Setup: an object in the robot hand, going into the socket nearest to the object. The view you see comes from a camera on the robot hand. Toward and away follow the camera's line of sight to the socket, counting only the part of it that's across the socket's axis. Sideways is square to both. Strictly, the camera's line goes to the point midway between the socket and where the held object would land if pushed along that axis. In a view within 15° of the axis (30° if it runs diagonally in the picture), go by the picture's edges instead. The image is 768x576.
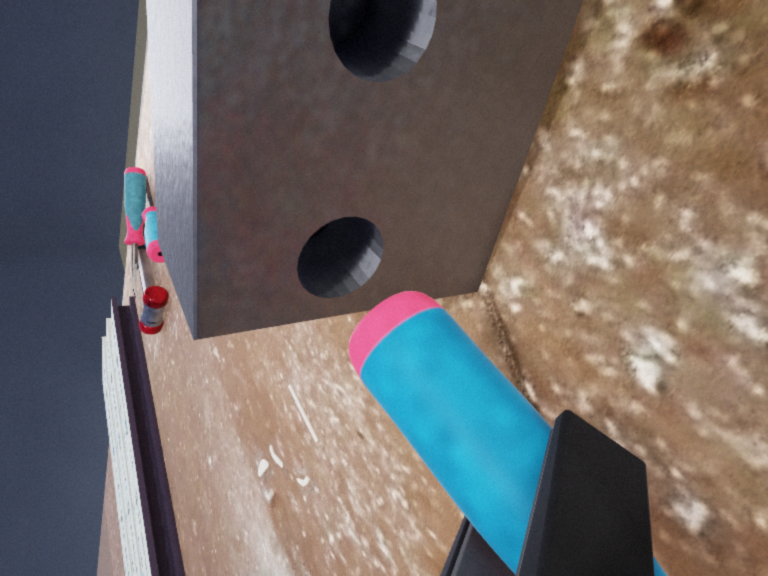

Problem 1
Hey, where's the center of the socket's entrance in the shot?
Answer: [341, 259]
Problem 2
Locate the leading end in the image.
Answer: [383, 321]
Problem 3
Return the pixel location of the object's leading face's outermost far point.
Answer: [395, 334]
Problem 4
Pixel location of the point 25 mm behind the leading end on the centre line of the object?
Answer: [436, 384]
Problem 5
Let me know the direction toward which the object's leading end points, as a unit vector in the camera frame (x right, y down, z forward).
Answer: [-0.58, -0.67, 0.46]
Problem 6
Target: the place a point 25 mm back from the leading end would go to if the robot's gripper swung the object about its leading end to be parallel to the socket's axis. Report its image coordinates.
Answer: [429, 377]
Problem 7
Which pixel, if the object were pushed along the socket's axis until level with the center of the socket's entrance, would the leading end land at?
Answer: [338, 264]
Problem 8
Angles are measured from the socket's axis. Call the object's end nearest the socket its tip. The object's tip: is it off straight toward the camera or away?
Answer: Toward, by 15°.
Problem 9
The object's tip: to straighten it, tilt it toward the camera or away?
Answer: Away, by 15°.
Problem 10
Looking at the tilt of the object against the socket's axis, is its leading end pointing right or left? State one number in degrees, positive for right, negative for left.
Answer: -1
